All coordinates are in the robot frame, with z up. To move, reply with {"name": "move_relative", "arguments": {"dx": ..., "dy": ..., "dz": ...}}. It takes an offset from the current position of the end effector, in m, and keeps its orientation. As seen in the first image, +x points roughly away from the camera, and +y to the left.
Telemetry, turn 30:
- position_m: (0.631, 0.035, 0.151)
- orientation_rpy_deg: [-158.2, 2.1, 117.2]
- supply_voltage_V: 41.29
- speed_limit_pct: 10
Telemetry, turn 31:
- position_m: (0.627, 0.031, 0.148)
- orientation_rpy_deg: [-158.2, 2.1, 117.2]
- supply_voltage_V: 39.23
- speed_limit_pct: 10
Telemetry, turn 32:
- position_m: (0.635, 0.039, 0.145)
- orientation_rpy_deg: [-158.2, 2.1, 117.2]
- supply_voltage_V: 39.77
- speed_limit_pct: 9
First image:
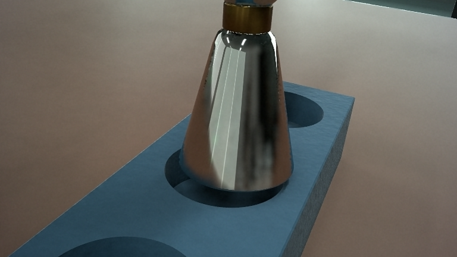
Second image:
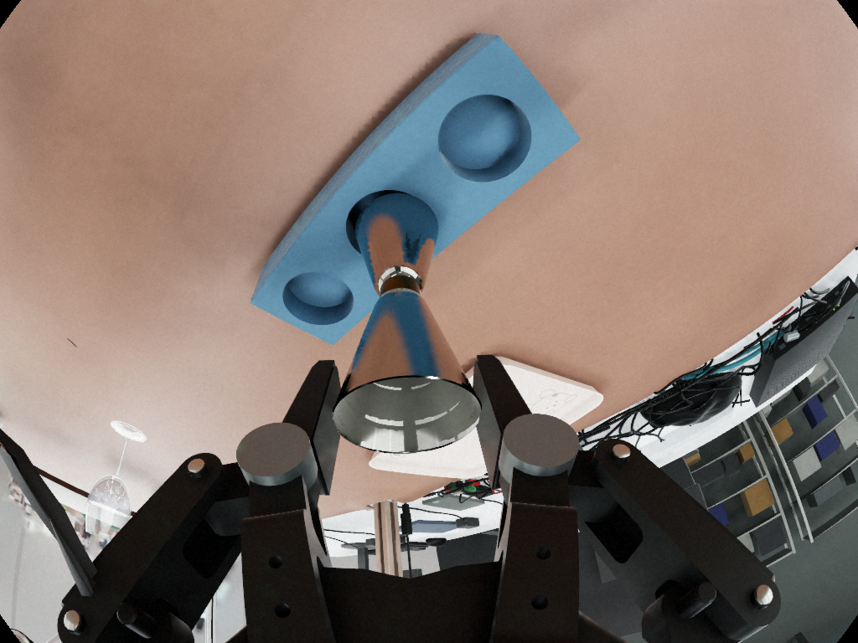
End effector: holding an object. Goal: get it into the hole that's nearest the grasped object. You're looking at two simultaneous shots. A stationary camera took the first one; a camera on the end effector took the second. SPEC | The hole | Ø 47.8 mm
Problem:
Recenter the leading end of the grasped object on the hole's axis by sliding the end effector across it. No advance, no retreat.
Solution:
{"name": "move_relative", "arguments": {"dx": -0.002, "dy": 0.004, "dz": 0.000}}

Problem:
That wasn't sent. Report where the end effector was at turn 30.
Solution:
(0.631, 0.035, 0.151)

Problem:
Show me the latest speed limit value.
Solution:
9%
